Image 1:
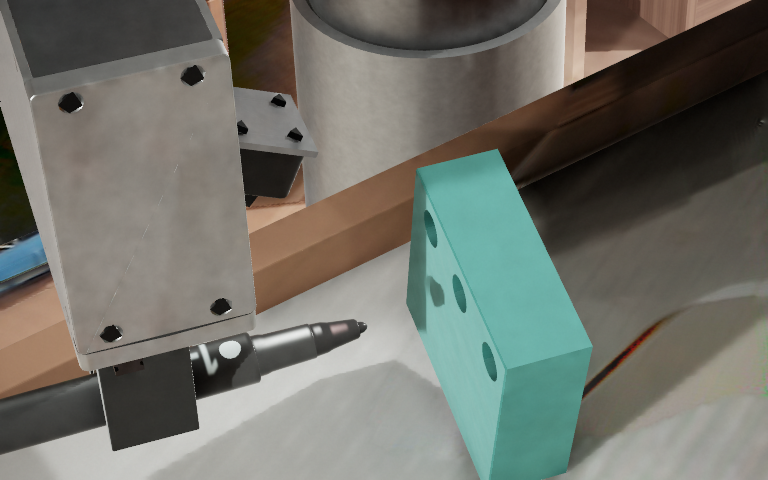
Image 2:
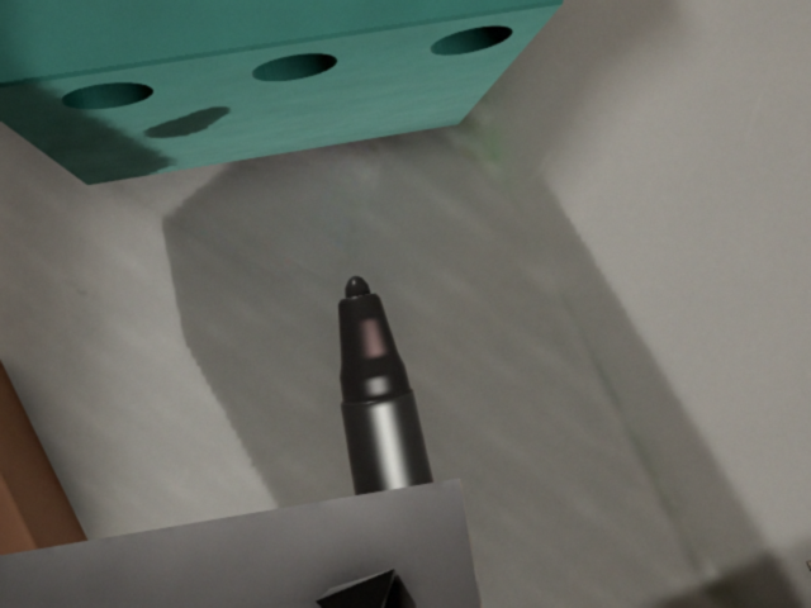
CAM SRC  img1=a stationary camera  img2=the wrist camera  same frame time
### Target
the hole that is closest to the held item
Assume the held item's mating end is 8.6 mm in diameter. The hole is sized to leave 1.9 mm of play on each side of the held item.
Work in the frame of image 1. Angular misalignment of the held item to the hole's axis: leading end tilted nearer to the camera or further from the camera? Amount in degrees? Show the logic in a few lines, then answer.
If it were straight, the held item would be seen about 78° from end-on
It's seen about 80° from end-on
Its tail end leans 80 - 78 = 2° further from the camera, so its leading end points nearer to the camera
=> nearer, 2°
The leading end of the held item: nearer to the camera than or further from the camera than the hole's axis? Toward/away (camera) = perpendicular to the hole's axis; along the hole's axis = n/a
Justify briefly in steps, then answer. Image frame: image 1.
Image 1: leading end at [367, 325], hole at [459, 293]
Image 2: leading end at [354, 275], hole at [294, 67]
Let g be the gap along the axis, d the offset away from image 1's camera, and s the offset downward in image 1
s ≈ 2.3 mm
In image 1 it looks 29.3 mm out along the axis: 0.97 g + 0.25 d = 29.3
In image 2 it looks 2.8 mm across the axis (right is positive): -0.6 d + 0.8 s = 2.8
Solving: g = 30.6 mm, d = -1.6 mm
=> nearer
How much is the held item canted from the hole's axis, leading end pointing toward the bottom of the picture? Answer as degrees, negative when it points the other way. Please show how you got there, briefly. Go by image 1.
Leading end at [367, 325]
50 mm back along its center line: [207, 369]
If it were straight, that would be at [207, 367]
The difference has a component of 2.5 px toward the bottom of the picture
At about 3.38 px/mm, that's 2.5 / 3.38 = 0.7 mm
Its tail end leans asin(0.7 / 50) = 1° that way, so its leading end points toward the top of the picture
=> -1
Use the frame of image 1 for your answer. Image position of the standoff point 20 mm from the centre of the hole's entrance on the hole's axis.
[397, 309]
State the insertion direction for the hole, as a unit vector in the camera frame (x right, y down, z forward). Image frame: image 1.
[0.95, -0.24, 0.22]
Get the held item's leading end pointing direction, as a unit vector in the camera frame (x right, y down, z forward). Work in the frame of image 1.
[0.95, -0.25, 0.19]
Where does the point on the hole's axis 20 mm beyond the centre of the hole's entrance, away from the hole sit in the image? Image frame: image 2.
[321, 205]
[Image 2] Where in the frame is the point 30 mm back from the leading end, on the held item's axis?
[392, 481]
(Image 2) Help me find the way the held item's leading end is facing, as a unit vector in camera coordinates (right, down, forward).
[-0.18, -0.98, -0.03]
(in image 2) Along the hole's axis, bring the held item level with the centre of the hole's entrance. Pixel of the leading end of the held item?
[313, 64]
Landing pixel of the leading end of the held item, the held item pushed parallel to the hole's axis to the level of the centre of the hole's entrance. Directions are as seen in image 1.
[462, 300]
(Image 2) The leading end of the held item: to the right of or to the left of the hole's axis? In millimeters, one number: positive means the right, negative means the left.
2.8
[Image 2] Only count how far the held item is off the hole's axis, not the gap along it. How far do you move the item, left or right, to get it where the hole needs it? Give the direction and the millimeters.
2.8 mm left
